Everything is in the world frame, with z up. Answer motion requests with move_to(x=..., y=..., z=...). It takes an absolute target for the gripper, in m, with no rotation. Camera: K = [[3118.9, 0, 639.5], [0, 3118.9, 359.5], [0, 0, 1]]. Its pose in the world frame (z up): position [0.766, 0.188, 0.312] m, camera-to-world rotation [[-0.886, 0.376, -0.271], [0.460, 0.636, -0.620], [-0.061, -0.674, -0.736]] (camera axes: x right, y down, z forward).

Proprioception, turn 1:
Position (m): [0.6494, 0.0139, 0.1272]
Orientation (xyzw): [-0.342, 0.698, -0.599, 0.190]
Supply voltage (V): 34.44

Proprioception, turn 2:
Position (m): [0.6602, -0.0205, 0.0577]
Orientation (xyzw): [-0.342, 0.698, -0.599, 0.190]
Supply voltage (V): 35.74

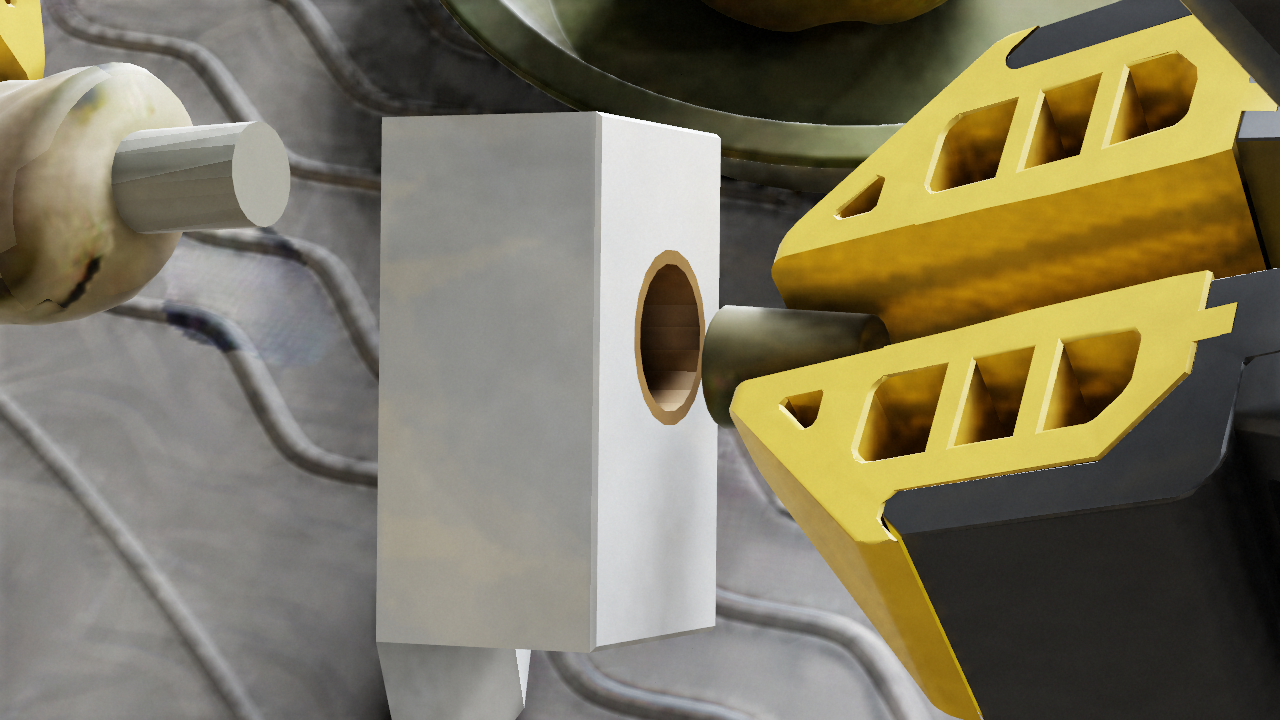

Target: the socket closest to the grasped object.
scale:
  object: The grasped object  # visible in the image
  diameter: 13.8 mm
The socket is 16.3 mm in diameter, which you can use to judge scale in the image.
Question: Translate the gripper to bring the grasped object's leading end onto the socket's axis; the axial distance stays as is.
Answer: move_to(x=0.6624, y=-0.0205, z=0.0637)

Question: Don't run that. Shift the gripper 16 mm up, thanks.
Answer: move_to(x=0.6602, y=-0.0205, z=0.0737)
